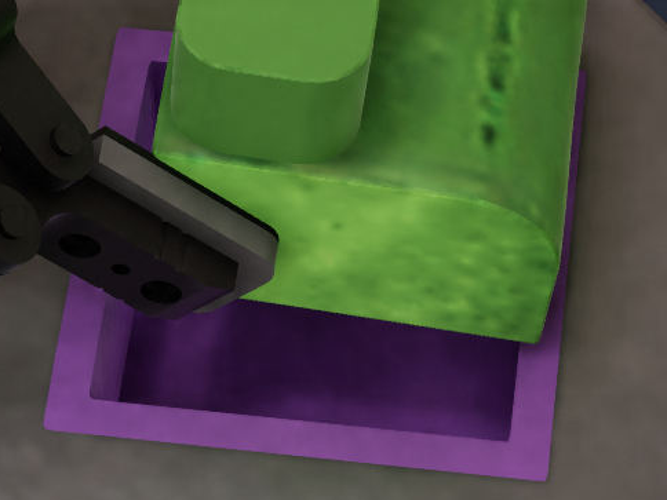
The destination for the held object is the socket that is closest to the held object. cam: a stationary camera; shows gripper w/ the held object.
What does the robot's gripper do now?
Tilt the held object's top 5° left, pivoting on its leading end. Shift the held object 6.7 mm left and 14.5 mm to the near side. Then push it straight in.
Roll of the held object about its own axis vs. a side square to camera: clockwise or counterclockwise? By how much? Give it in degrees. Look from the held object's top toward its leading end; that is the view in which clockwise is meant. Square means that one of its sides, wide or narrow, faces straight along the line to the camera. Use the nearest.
counterclockwise, 1°
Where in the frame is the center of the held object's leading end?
(364, 153)
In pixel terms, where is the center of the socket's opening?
(321, 244)
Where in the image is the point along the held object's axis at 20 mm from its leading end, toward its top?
(375, 82)
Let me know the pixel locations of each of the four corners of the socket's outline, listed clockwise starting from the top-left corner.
(148, 60), (545, 97), (509, 442), (87, 398)
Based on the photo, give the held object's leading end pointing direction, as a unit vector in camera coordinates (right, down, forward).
[-0.04, 0.51, 0.86]
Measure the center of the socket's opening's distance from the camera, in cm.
55.0 cm
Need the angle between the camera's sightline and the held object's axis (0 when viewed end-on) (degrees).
35°
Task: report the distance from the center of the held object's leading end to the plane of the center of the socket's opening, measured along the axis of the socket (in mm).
5.0 mm
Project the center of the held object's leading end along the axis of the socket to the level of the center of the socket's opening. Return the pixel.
(363, 171)
